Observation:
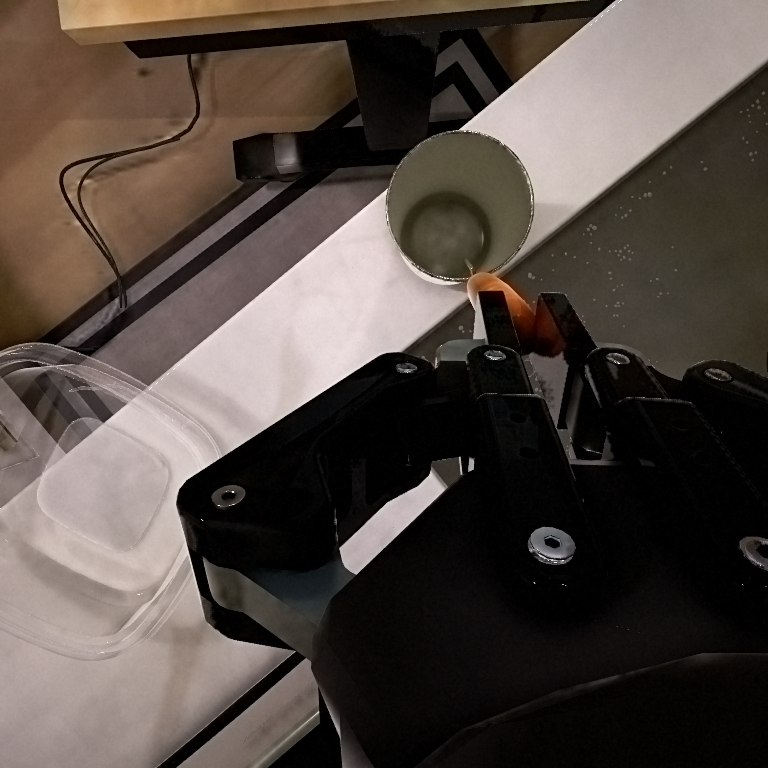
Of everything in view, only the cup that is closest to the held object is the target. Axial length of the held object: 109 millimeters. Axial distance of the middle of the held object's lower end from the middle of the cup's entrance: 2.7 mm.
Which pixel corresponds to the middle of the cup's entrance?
(459, 206)
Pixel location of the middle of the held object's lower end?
(472, 274)
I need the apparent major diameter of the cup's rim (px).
146
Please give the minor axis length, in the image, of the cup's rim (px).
141
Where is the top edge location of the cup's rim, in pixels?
(460, 133)
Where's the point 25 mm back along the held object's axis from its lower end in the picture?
(480, 284)
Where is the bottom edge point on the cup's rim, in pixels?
(458, 278)
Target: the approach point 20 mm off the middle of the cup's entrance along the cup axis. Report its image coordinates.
(464, 196)
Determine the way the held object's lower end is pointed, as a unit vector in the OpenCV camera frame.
[0.02, -0.33, 0.94]
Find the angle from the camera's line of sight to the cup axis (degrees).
12
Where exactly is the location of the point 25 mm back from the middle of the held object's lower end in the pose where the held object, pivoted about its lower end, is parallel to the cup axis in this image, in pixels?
(479, 269)
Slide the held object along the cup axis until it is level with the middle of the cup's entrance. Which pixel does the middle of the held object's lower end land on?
(472, 275)
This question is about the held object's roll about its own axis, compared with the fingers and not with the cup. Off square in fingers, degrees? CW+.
-28°
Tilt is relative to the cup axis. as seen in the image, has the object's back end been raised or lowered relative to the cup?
it's been lowered.
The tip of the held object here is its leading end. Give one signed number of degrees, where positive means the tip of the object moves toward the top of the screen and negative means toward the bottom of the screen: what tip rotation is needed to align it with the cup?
-14
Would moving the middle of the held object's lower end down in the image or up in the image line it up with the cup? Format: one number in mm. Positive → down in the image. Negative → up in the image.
-30
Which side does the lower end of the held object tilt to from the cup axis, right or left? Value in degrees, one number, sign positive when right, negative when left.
-1
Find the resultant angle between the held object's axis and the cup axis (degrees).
14
